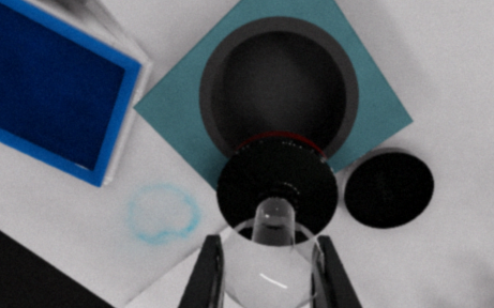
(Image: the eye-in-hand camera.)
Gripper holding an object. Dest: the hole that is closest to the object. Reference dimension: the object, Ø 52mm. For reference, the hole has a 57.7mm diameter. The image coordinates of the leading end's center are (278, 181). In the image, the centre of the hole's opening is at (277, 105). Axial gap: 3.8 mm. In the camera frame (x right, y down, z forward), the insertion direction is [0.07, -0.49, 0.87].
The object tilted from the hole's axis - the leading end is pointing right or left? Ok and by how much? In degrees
Right, 0.6°
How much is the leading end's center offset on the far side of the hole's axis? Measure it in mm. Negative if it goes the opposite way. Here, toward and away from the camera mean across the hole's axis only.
34.3
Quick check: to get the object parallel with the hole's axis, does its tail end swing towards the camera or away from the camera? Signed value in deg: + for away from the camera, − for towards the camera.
-0.9
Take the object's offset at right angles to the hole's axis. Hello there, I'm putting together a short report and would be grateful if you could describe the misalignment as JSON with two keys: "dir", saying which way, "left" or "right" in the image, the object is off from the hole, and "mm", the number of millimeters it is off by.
{"dir": "right", "mm": 2.7}
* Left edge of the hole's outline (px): (210, 101)
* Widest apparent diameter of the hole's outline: 136 px
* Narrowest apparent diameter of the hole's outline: 135 px
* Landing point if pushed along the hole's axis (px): (278, 177)
